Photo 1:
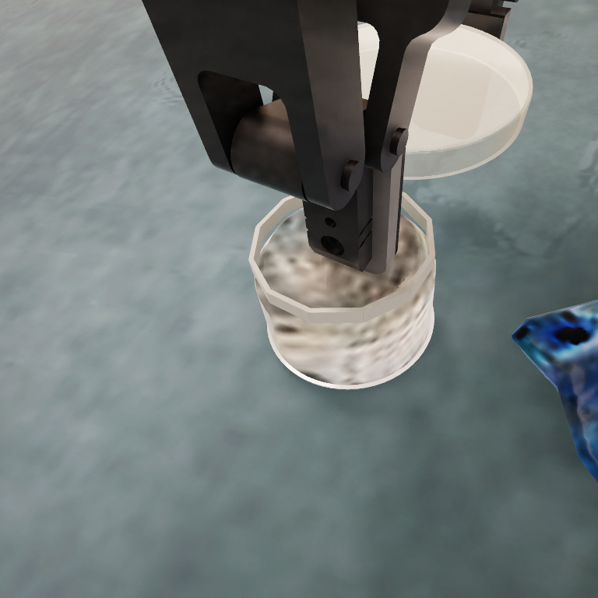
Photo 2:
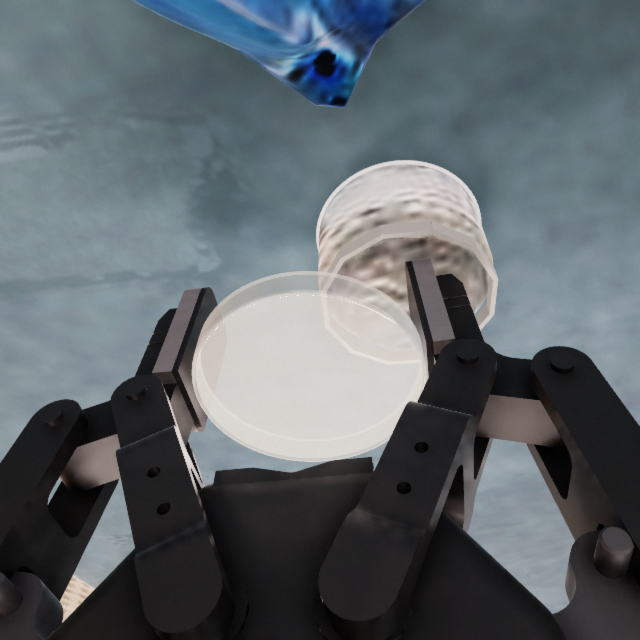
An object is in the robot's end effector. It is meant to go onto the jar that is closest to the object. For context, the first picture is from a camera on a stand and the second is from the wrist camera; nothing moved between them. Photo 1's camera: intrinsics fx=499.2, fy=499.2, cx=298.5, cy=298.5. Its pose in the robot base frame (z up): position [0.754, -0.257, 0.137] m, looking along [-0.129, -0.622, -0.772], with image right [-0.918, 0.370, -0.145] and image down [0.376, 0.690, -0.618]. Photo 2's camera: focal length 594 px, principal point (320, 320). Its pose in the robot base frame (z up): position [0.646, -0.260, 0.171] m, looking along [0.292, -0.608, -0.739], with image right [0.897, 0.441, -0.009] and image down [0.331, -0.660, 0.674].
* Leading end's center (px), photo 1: (405, 103)
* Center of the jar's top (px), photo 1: (340, 239)
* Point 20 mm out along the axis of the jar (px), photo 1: (333, 182)
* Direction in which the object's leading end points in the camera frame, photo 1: [0.07, 0.58, 0.81]
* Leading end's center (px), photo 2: (309, 366)
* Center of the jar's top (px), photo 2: (408, 303)
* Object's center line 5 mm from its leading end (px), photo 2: (309, 379)
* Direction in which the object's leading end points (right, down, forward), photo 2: [0.02, -0.61, 0.79]
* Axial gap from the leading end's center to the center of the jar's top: 26.6 mm
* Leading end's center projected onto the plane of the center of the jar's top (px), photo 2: (311, 299)
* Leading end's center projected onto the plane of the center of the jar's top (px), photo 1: (403, 185)
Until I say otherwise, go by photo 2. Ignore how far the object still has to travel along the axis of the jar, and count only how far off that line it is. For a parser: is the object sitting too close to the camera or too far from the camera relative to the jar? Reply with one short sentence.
It is too close to the camera.
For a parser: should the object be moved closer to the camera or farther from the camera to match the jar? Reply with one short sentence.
It should be moved farther from the camera.
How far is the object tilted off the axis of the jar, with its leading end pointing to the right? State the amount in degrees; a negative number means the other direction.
0
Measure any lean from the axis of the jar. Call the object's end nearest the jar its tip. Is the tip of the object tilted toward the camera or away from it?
away
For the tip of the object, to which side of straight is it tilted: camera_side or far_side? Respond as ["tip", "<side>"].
["tip", "far_side"]
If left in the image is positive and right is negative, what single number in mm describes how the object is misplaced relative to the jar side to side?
+28.2 mm
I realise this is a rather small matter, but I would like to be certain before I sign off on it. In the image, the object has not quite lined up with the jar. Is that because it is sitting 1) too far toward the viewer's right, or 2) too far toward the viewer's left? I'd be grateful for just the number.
2
